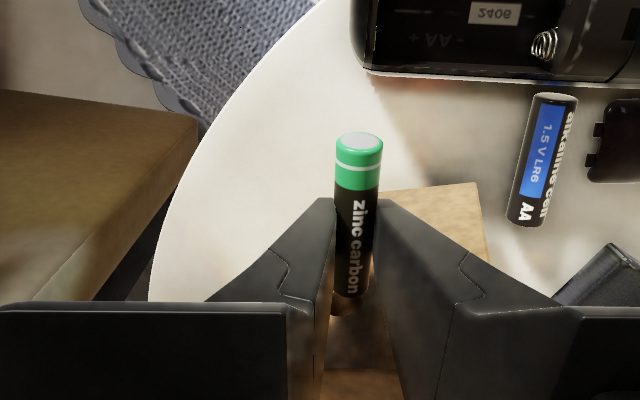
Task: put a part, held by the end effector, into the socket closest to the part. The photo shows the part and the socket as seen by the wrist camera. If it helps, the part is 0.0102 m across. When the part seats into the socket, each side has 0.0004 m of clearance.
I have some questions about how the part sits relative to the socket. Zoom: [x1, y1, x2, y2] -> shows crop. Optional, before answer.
[240, 160, 430, 350]
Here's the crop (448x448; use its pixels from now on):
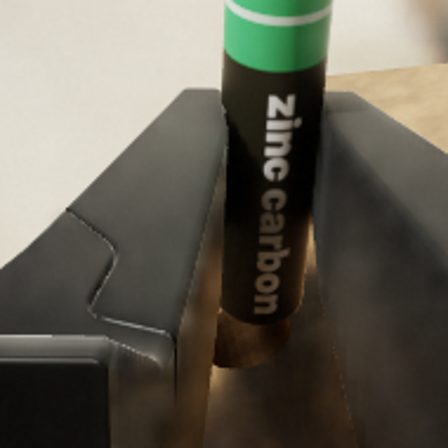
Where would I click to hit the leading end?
(257, 302)
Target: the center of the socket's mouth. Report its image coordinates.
(243, 334)
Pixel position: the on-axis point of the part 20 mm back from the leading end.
(267, 164)
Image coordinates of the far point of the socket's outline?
(236, 305)
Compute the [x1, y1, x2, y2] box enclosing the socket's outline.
[196, 303, 290, 368]
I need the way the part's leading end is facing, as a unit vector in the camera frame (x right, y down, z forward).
[-0.02, 0.83, 0.55]
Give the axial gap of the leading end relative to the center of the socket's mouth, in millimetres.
3.0
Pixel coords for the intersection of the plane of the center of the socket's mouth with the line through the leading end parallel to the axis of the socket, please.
(262, 322)
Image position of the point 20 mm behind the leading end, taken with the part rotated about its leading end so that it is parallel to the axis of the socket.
(219, 155)
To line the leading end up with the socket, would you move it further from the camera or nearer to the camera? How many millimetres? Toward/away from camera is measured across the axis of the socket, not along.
1.3 mm nearer
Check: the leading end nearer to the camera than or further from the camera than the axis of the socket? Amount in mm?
1.3 mm further
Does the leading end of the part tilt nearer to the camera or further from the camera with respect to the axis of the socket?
further
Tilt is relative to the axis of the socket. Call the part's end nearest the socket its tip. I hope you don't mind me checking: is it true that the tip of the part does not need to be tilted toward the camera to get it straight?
No
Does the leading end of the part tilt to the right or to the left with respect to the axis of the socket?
left
